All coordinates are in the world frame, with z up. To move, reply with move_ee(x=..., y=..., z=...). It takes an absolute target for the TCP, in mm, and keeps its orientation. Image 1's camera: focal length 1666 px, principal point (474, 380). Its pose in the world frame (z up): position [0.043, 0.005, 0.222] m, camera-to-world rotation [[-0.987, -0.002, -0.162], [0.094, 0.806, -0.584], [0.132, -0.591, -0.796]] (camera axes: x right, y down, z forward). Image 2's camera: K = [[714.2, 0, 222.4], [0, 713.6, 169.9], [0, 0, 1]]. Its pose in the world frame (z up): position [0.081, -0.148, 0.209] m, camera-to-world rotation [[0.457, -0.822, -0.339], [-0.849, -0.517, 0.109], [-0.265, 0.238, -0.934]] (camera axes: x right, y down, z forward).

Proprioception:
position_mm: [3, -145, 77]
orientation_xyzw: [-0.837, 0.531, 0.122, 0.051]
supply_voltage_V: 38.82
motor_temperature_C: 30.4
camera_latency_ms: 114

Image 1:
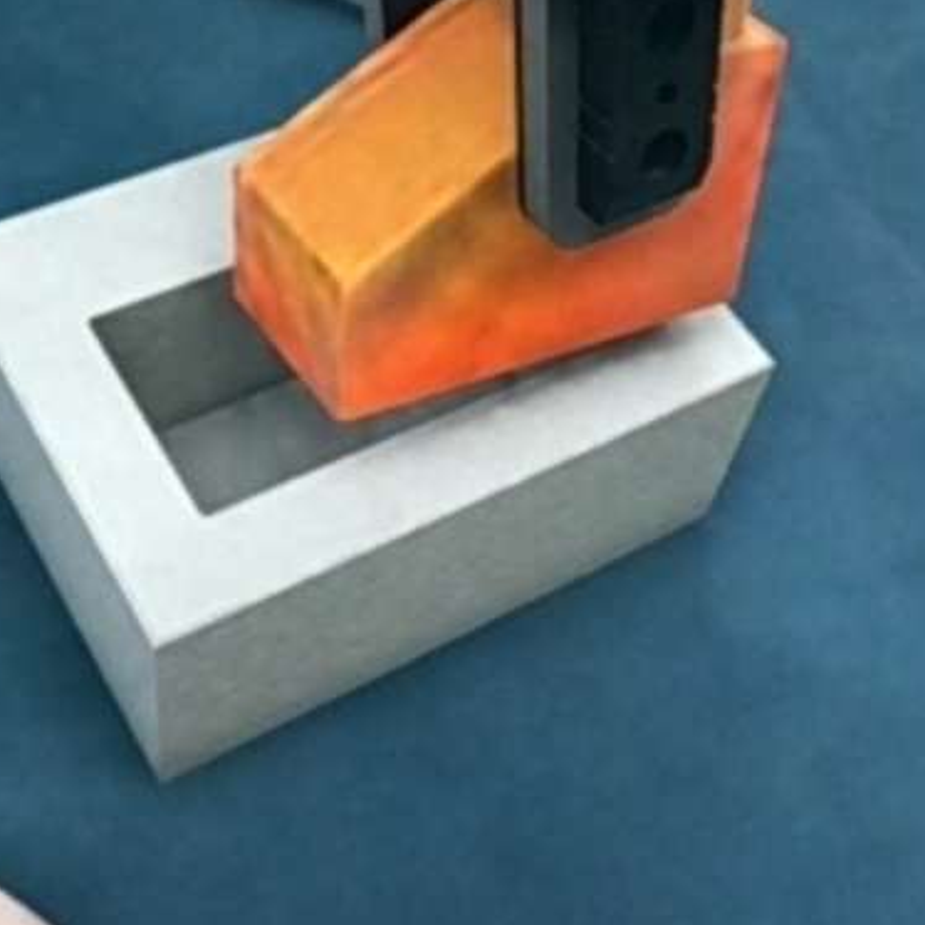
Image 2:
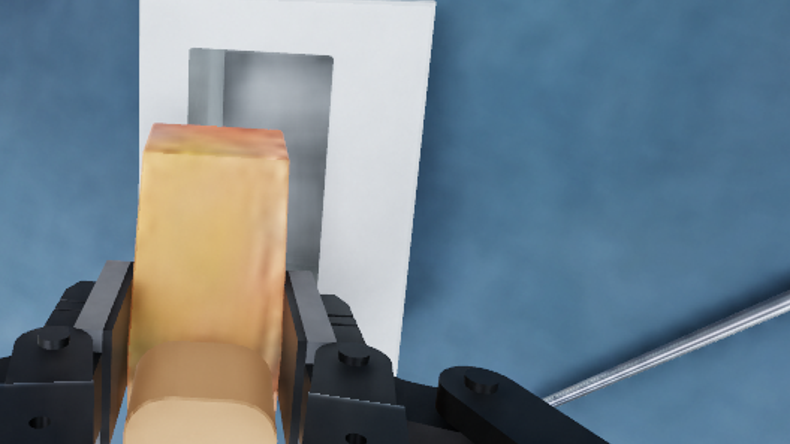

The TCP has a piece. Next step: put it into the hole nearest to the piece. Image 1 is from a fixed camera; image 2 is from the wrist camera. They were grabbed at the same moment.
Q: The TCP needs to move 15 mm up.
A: move_ee(x=3, y=-145, z=92)
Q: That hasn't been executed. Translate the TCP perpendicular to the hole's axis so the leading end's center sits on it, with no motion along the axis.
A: move_ee(x=19, y=-146, z=77)
